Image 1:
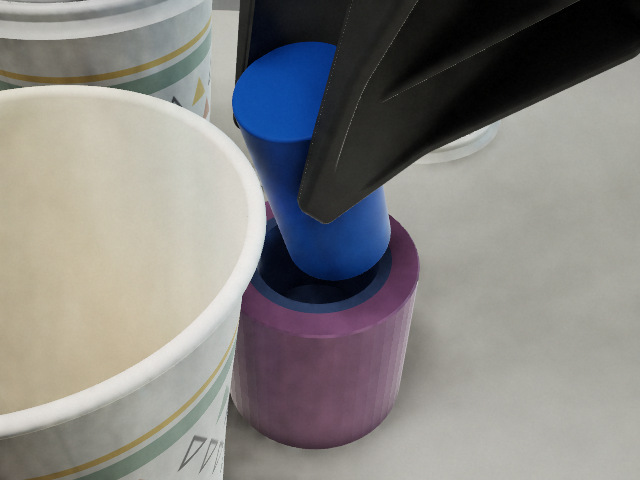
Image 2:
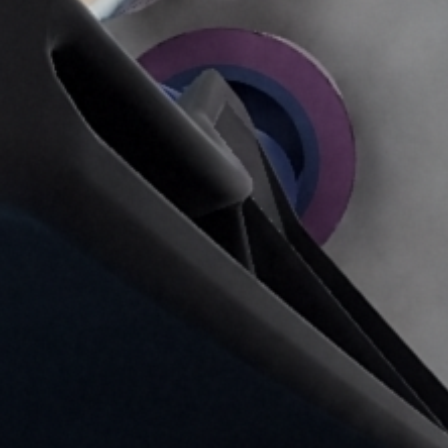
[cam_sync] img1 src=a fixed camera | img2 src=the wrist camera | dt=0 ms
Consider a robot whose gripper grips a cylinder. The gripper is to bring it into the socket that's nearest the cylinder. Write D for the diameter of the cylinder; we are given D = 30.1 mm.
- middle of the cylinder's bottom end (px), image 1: [338, 235]
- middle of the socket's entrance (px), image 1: [318, 256]
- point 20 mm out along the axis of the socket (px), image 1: [319, 203]
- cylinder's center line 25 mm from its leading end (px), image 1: [323, 182]
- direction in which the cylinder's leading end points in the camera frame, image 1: [0.17, 0.53, 0.83]
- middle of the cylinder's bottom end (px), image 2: [227, 192]
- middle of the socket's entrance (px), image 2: [220, 161]
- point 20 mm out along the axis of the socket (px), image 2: [208, 174]
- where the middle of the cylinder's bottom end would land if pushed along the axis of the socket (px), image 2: [230, 188]
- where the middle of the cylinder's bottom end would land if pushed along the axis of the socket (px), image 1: [337, 249]
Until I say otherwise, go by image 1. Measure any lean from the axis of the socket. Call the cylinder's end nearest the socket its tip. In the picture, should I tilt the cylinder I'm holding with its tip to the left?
Yes
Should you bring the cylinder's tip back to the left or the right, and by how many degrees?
The left, 10.6°
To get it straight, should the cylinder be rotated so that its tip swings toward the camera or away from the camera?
Toward the camera
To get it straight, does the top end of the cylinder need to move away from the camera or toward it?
Away
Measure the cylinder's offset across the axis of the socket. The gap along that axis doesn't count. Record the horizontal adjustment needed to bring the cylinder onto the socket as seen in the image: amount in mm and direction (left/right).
5.5 mm left
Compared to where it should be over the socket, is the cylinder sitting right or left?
right
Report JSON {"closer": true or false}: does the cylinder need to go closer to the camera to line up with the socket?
{"closer": true}
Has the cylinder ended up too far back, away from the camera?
Yes
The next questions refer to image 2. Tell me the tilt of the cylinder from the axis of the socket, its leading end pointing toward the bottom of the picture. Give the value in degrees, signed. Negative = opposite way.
13.0
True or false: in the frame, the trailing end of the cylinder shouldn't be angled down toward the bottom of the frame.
False
